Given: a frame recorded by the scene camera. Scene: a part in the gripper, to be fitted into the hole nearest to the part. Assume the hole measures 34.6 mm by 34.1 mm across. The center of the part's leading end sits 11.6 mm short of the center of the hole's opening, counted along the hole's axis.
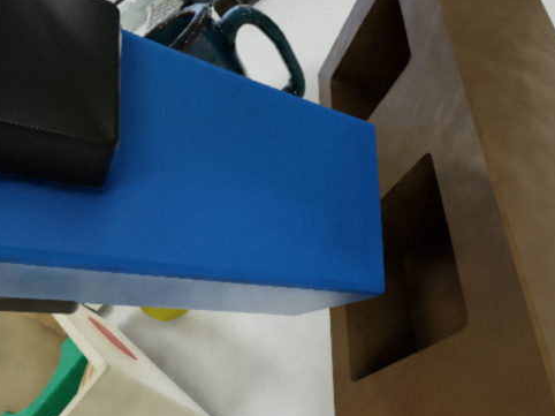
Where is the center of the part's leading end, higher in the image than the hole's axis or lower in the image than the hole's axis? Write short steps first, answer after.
Leading end at (330, 228), hole at (388, 272)
Gap along the axis ≈ 11.6 mm
Pushed straight in, it lands at (382, 241)
Its miss has a component of 28.9 px toward the top of the picture
Scale that way ≈ 5.15 px/mm
Offset = 28.9 / 5.15 = 5.6 mm
Answer: higher
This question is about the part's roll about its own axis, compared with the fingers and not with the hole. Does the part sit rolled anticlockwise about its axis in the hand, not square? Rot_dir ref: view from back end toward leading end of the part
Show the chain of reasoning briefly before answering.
Across its leading end, its midline runs from (328, 155) to (332, 308)
Square in the fingers, that would run from (317, 165) to (344, 302)
So it's rolled about 15° clockwise
Answer: no
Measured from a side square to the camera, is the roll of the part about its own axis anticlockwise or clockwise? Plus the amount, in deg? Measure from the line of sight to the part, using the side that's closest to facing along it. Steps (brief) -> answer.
Across its leading end, its midline runs from (328, 155) to (332, 308)
Square to the camera, that would run from (345, 147) to (315, 306)
So it's rolled about 23° anticlockwise
Answer: anticlockwise, 23°
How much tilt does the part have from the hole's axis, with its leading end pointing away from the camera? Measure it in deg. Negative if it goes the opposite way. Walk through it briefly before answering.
If it were straight, the part would be seen about 67° from end-on
It's seen about 58° from end-on
Its back end leans 67 - 58 = 9° nearer to the camera, so its leading end points further from the camera
Answer: 9
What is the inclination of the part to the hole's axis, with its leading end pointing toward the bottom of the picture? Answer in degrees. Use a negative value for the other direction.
-3
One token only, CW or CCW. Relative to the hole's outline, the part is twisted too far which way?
CW
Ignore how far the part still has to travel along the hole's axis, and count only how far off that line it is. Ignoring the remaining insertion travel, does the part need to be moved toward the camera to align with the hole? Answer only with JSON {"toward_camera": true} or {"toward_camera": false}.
{"toward_camera": true}
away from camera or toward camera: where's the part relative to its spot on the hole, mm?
away from camera, 5.0 mm
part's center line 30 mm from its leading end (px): (165, 196)
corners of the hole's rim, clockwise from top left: (430, 144), (469, 326), (350, 385), (340, 241)
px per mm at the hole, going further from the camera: 2.8
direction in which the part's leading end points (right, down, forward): [0.84, 0.10, 0.53]
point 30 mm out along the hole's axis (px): (233, 239)
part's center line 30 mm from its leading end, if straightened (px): (163, 187)
